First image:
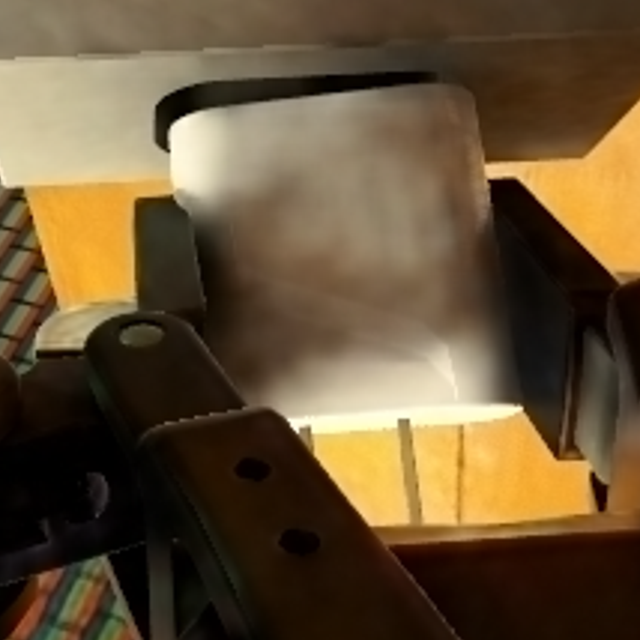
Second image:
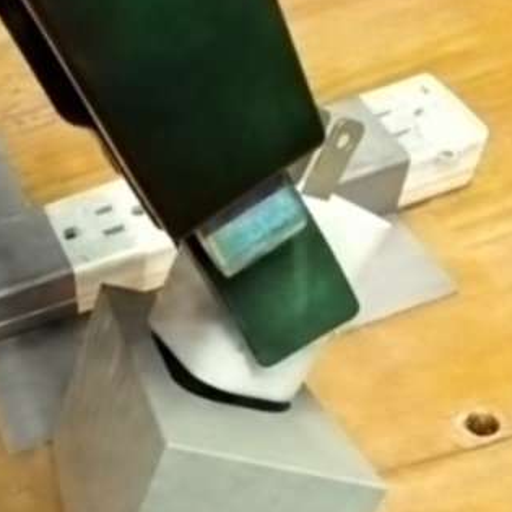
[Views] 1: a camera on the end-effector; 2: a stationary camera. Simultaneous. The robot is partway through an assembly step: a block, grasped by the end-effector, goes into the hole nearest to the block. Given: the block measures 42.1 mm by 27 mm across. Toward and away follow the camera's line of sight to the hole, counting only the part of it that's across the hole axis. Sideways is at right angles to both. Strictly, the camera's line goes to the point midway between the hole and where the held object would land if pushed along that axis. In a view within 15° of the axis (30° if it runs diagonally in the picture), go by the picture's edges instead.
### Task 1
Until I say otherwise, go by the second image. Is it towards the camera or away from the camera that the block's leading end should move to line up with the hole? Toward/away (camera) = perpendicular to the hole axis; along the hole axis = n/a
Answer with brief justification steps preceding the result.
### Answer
The second image: leading end at [215, 356], hole at [216, 365]
The first image: leading end at [319, 126], hole at [303, 117]
Let g be the gap along the axis, d the offset away from the second image's camera, and s the offset to the right in the second image
s ≈ -0.9 mm
In the second image it looks 2.1 mm out along the axis: 0.94 g + 0.34 d = 2.1
In the first image it looks 2.1 mm across the axis (right is positive): 0.85 d - 0.53 s = 2.1
Solving: g = 1.5 mm, d = 1.9 mm
Final answer: towards
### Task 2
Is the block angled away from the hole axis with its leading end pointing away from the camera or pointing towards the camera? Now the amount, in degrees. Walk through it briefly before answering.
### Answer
If it were straight, the block would be seen about 71° from end-on
It's seen about 73° from end-on
Its back end leans 73 - 71 = 2° away from the camera, so its leading end points towards the camera
Final answer: towards, 2°
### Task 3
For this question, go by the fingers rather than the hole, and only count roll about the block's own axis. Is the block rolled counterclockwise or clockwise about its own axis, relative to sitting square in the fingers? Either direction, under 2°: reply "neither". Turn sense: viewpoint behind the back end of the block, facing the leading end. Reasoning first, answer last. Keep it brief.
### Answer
Across its leading end, its midline runs from [166, 346] to [263, 366]
Square in the fingers, that would run from [164, 342] to [267, 370]
So it's rolled about 11° counterclockwise
Final answer: counterclockwise
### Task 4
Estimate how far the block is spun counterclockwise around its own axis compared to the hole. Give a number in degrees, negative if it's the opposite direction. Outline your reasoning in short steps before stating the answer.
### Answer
Across its leading end, its midline runs from [166, 346] to [263, 366]
Matched to the hole, that would run from [164, 342] to [267, 370]
So it's rolled about 10° counterclockwise
Final answer: 10
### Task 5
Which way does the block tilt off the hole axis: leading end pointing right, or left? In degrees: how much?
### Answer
left, 3°
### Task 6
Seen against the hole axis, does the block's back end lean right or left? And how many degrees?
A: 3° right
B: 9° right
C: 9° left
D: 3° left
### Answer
A
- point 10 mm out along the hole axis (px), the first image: [311, 183]
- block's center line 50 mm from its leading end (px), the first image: [361, 491]
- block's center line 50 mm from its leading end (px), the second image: [318, 150]
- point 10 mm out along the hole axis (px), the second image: [232, 328]
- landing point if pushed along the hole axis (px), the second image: [213, 362]
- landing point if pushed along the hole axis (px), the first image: [318, 116]
